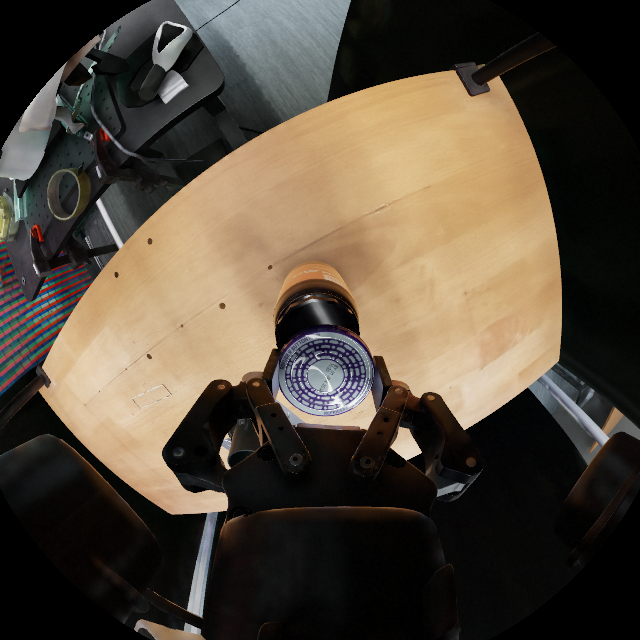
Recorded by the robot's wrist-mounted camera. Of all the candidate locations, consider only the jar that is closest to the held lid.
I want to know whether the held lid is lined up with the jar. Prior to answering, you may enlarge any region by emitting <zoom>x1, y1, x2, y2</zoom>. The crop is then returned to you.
<zoom>240, 260, 430, 450</zoom>
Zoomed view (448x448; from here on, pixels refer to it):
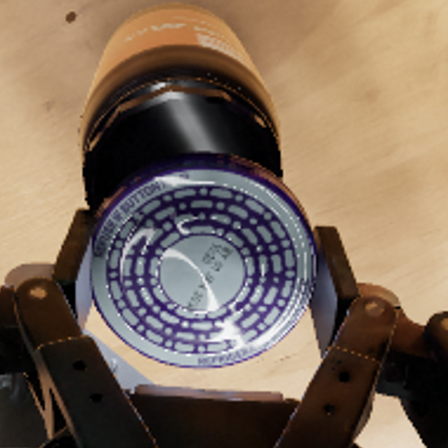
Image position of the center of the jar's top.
[184, 187]
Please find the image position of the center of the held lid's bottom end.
[201, 261]
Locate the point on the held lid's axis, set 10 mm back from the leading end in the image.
[202, 276]
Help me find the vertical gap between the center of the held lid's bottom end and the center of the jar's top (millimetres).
12.3 mm
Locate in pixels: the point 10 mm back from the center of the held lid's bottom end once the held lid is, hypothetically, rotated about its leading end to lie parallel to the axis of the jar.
[204, 281]
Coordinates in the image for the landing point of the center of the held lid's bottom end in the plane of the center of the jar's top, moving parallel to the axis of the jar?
[198, 239]
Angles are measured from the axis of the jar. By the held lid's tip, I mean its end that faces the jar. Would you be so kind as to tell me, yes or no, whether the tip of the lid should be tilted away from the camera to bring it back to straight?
No
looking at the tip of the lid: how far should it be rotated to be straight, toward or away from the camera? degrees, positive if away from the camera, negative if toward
-9°
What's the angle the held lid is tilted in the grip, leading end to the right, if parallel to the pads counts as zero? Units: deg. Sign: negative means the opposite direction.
+1
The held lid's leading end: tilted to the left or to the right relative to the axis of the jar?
Right
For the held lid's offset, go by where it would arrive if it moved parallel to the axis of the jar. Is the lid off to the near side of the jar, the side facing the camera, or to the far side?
far
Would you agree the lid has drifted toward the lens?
No
